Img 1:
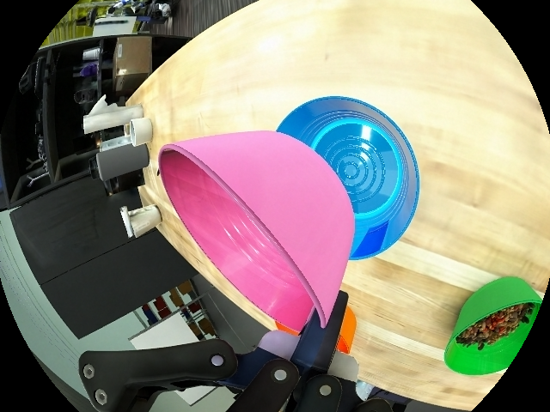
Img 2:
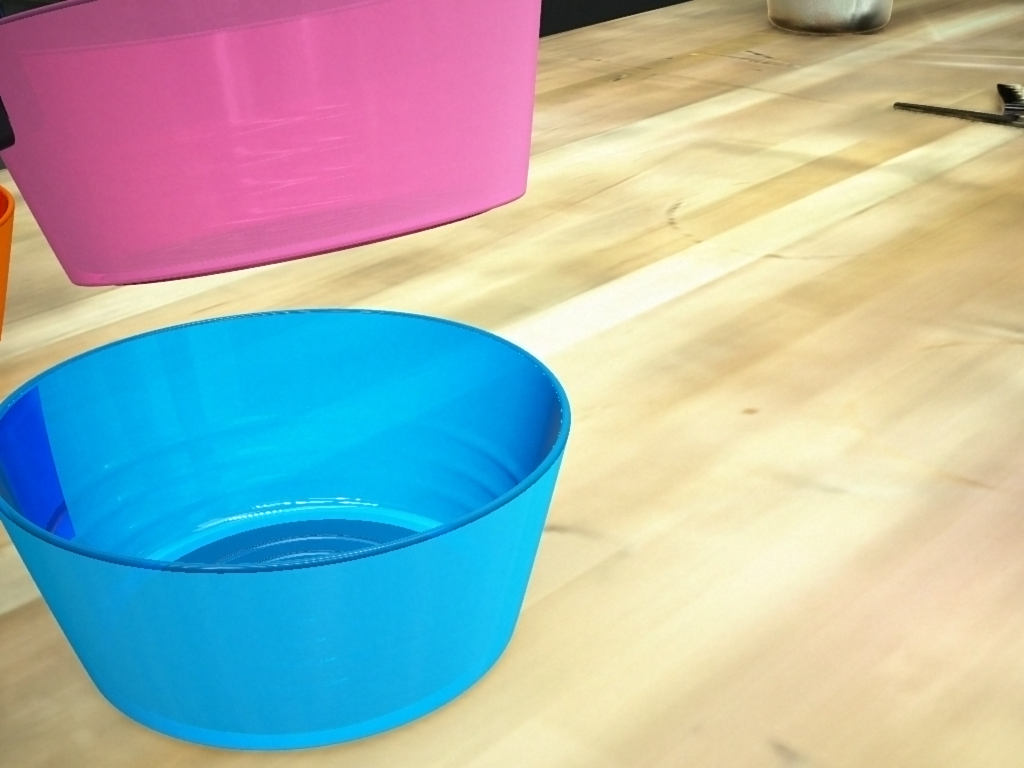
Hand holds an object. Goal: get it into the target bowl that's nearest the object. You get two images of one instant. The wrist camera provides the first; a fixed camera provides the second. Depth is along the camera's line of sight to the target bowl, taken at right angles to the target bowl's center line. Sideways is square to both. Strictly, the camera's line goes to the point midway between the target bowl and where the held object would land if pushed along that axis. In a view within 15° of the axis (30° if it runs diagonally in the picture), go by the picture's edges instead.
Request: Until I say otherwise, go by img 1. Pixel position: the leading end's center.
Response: [284, 203]

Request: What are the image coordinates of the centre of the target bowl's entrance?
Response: [331, 184]

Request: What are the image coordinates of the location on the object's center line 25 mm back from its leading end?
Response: [256, 228]

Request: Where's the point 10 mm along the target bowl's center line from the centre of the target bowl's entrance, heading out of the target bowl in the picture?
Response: [325, 188]

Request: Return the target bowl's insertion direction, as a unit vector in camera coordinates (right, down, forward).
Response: [0.63, -0.34, 0.70]

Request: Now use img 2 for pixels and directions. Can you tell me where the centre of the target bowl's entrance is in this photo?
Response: [280, 416]

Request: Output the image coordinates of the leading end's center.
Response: [305, 241]

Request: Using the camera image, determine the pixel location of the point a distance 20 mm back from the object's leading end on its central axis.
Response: [284, 145]

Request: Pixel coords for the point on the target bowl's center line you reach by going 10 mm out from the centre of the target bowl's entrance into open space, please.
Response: [275, 371]

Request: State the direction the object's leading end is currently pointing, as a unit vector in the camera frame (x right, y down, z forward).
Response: [0.19, 0.96, 0.19]

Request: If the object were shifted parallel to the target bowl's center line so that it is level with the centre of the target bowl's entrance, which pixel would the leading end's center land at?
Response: [317, 379]

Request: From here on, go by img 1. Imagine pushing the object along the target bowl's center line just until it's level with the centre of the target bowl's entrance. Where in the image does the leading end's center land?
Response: [309, 189]

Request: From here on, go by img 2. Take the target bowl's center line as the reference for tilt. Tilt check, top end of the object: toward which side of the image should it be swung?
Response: Right

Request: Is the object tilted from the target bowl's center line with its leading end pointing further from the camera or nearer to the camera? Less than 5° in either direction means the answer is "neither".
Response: Nearer

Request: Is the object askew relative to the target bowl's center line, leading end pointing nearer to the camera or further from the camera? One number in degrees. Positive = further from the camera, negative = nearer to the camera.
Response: -14

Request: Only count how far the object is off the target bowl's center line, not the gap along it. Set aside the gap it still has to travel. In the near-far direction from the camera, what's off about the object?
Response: It's too far from the camera.

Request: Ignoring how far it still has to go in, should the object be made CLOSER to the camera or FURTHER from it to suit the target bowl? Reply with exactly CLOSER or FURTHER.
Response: CLOSER

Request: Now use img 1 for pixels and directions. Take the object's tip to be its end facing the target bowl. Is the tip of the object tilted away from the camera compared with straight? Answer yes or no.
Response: no

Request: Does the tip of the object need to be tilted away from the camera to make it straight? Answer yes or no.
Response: yes
